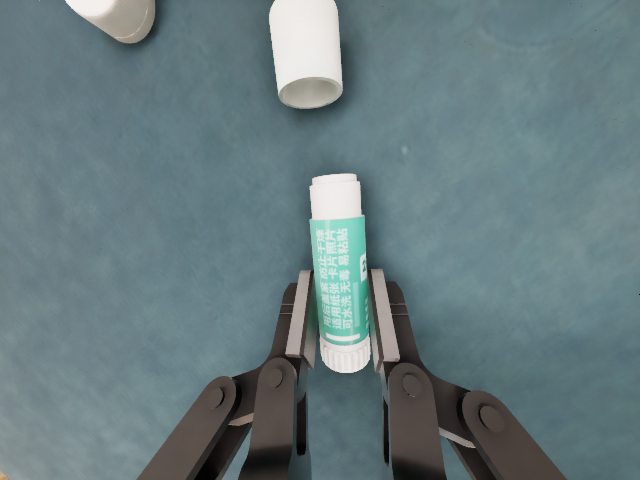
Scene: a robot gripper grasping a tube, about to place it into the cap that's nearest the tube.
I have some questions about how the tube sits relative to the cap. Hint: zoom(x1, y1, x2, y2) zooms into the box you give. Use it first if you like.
zoom(110, 0, 470, 360)
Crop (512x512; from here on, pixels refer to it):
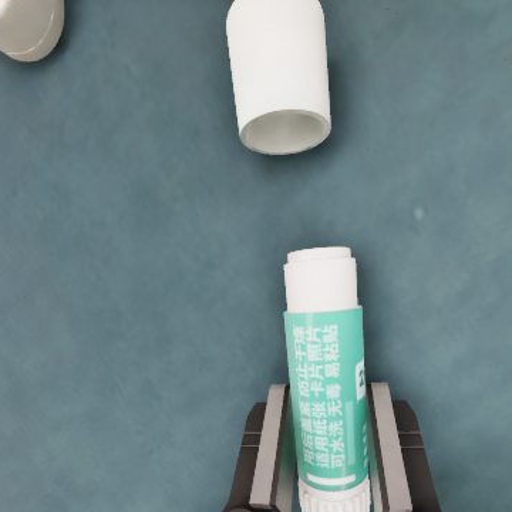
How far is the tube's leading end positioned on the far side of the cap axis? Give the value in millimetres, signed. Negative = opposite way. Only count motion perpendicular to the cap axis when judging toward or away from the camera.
0
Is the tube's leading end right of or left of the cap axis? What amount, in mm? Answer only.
right, 7 mm
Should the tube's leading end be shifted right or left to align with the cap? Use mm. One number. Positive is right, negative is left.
-7
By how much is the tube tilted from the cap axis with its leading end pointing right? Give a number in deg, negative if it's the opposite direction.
1
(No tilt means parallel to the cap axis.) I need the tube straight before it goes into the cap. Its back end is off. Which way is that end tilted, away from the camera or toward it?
Toward the camera.
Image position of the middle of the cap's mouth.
(285, 135)
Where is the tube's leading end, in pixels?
(318, 251)
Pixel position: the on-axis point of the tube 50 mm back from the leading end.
(328, 408)
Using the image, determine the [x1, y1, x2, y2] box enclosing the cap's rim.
[245, 113, 324, 152]
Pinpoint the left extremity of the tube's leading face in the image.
(287, 254)
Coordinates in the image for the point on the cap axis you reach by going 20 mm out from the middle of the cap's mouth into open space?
(292, 212)
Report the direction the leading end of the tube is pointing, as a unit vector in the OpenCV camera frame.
[-0.08, -0.98, -0.18]
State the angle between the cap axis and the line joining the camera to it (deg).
67°
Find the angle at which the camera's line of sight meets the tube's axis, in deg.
84°
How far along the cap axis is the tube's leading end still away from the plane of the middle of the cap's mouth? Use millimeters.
32 mm
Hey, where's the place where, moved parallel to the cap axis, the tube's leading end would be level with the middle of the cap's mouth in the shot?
(309, 132)
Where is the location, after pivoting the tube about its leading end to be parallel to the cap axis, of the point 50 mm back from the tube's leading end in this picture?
(330, 406)
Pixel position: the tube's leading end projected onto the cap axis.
(296, 254)
